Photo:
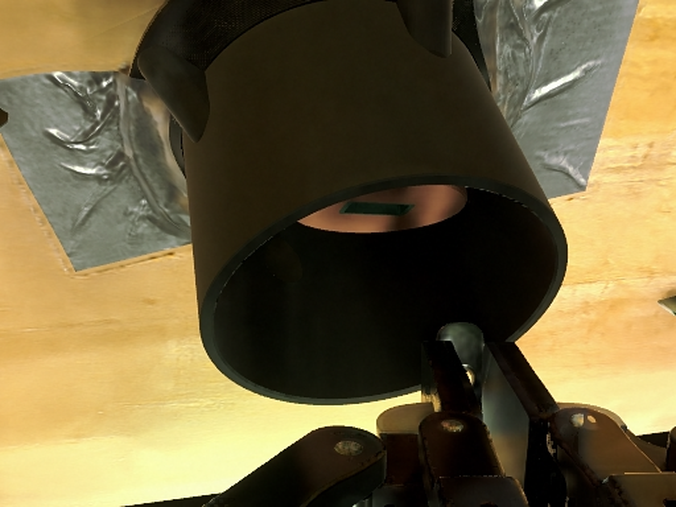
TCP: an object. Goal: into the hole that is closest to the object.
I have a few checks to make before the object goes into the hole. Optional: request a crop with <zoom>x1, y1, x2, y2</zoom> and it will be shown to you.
<zoom>270, 110, 610, 450</zoom>
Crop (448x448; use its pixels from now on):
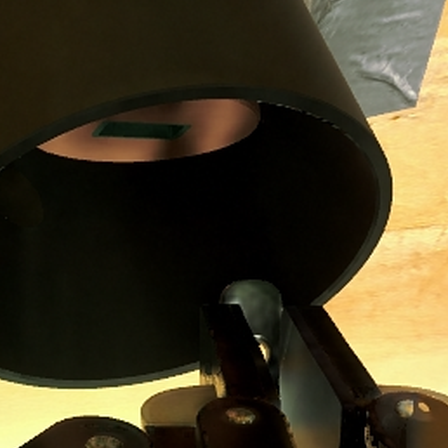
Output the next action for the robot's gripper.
Twist the object 12.3° clockwise, as seen from its tail end. Shift the object 17.5 mm left and 11.5 mm towards the camera. Then push it straight in.
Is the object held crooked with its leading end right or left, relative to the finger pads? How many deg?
Left, 0.4°
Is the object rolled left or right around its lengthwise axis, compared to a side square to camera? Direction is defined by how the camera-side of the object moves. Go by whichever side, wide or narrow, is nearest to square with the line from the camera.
Right
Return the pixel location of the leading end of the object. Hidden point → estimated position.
(248, 281)
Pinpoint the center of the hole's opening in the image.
(140, 130)
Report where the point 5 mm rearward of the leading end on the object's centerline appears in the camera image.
(250, 309)
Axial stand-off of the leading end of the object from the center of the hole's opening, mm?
26.2 mm
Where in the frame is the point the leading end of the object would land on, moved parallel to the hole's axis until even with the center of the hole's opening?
(238, 142)
